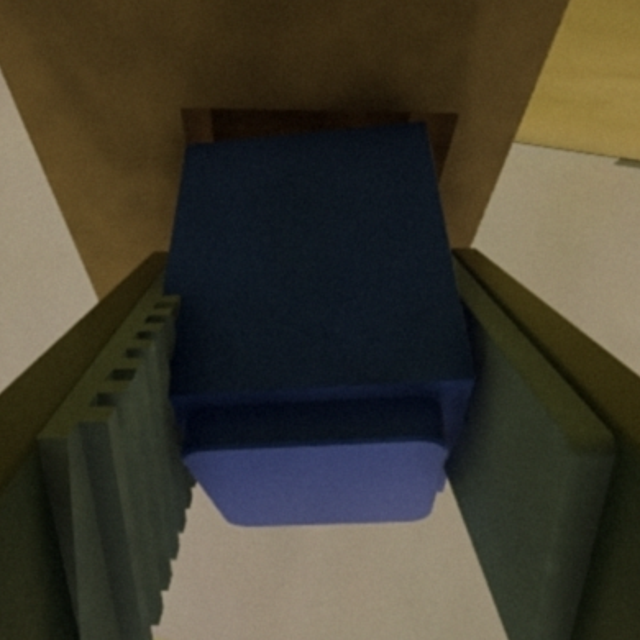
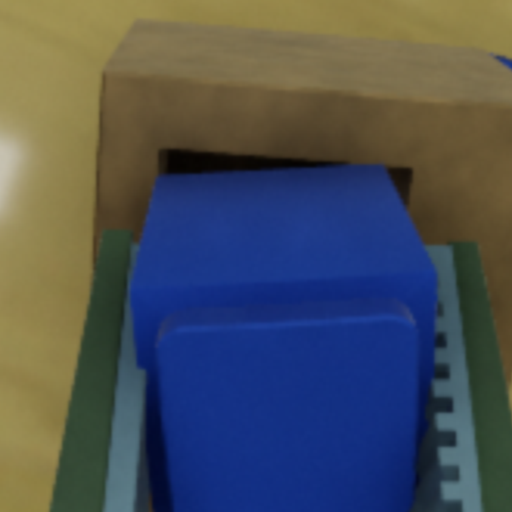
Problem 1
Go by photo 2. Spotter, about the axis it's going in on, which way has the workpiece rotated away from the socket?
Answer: Counterclockwise

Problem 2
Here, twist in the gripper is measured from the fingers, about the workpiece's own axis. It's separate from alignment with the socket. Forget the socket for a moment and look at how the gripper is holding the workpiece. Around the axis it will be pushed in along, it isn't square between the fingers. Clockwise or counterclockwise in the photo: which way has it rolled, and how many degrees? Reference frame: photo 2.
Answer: counterclockwise, 5.7 degrees
